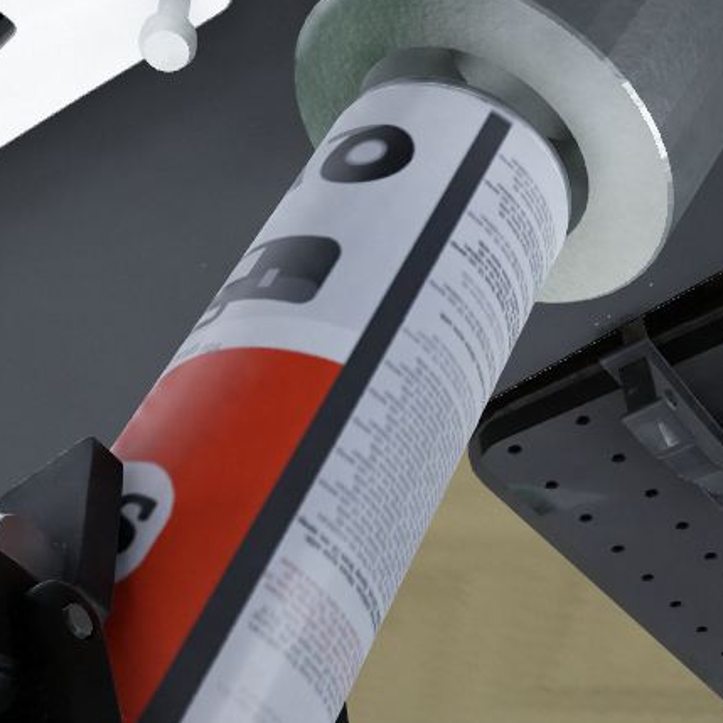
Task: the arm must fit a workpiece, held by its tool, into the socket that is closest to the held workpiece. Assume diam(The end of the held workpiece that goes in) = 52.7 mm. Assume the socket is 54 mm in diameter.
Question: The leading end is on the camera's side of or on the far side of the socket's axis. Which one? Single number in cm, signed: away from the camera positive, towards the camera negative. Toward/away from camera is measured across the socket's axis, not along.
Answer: +0.03
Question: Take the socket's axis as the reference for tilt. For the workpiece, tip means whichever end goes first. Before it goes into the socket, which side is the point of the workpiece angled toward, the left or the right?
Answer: It's angled toward the left.
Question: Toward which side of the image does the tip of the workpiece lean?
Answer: Left
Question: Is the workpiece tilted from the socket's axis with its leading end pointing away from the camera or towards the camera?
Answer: Away
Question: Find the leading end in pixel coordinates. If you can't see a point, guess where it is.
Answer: (448, 182)
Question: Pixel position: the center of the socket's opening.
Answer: (467, 155)
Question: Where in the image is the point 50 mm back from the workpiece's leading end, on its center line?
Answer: (349, 353)
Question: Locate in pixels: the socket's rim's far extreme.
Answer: (423, 216)
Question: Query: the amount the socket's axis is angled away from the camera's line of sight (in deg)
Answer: 52 deg
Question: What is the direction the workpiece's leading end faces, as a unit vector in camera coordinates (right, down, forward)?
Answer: [0.45, -0.74, 0.50]
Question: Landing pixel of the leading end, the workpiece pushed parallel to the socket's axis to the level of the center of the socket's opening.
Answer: (467, 157)
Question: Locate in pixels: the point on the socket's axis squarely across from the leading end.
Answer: (448, 181)
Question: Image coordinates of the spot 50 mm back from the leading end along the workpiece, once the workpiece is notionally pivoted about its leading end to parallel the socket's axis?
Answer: (320, 358)
